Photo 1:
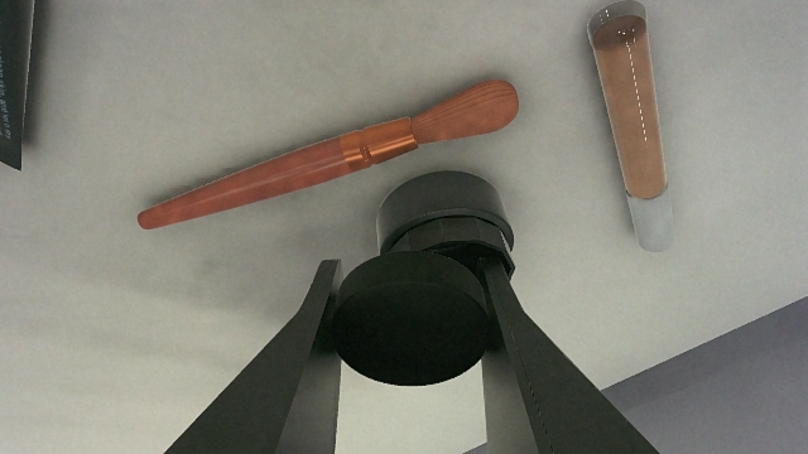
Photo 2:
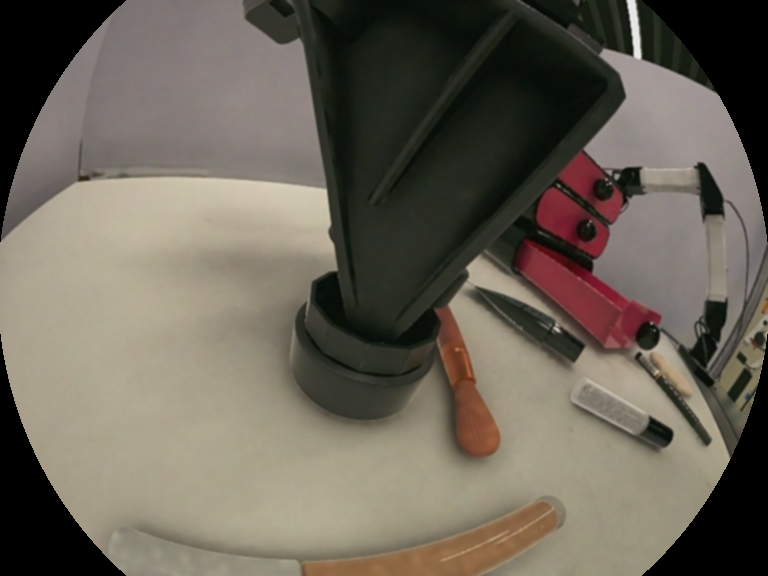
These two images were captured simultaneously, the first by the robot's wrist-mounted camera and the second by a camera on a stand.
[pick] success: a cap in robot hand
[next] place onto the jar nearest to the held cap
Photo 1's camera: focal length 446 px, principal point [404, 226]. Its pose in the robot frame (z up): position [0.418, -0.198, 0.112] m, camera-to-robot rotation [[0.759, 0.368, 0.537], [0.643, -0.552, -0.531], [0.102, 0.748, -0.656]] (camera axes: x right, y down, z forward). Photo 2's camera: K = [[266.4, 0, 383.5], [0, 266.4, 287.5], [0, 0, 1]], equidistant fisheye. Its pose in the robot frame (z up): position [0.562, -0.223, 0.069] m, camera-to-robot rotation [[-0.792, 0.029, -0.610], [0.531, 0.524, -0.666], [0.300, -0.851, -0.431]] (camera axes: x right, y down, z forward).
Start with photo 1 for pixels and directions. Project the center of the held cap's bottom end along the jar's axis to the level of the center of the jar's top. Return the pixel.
[408, 287]

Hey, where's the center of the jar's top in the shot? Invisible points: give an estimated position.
[452, 279]

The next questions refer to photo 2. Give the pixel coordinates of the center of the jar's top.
[378, 302]

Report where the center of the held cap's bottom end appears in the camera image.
[390, 263]

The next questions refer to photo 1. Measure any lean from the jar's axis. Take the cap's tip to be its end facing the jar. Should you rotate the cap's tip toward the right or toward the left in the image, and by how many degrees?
Toward the left, 4.5°

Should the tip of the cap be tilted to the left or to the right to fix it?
The tip should be tilted to the left.

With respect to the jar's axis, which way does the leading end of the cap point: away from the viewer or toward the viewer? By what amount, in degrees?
13.7° away

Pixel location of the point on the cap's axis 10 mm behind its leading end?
[410, 331]

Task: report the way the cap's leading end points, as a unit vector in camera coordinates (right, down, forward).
[0.01, -0.59, 0.81]

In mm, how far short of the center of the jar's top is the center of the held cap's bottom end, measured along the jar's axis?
7.6 mm

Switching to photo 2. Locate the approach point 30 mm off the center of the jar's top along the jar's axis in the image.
[411, 206]

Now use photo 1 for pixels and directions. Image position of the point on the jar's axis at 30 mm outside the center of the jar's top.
[470, 366]

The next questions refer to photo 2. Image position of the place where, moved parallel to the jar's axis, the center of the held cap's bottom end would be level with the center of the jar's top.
[383, 282]

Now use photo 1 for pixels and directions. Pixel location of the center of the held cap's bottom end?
[410, 307]

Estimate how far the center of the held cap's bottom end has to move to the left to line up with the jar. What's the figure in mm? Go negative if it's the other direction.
-14.8

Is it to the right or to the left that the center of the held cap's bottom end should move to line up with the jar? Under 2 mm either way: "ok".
Right

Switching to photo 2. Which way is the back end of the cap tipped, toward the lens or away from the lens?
Away from the lens

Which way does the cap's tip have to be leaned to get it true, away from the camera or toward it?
Away
